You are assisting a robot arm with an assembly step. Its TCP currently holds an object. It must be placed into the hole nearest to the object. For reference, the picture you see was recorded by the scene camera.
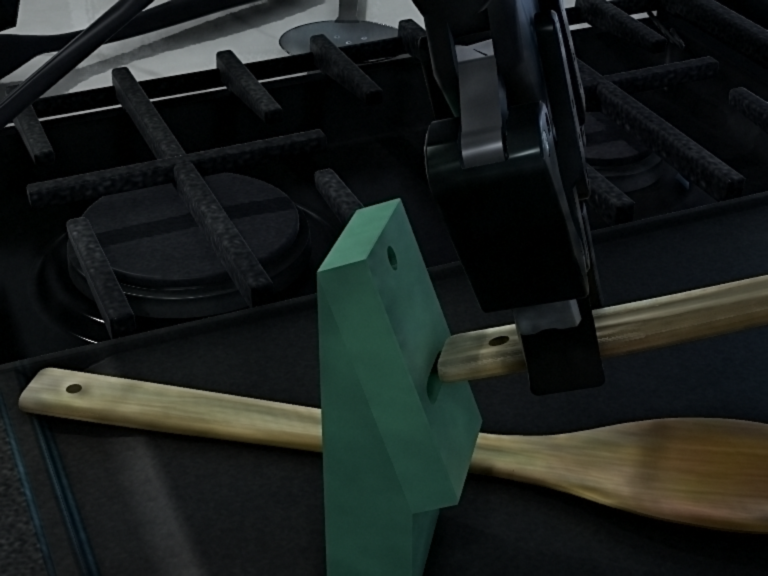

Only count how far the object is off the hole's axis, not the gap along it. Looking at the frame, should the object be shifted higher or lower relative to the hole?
Lower

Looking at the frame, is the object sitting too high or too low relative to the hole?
Too high

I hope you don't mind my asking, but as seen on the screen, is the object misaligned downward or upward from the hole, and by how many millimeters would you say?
Upward, 4 mm

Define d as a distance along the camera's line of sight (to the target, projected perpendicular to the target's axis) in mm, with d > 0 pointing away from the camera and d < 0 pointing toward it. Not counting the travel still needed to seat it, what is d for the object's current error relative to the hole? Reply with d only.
2

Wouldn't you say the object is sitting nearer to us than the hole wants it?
No

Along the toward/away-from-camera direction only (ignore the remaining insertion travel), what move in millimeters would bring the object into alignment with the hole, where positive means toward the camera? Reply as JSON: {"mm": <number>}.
{"mm": 2}
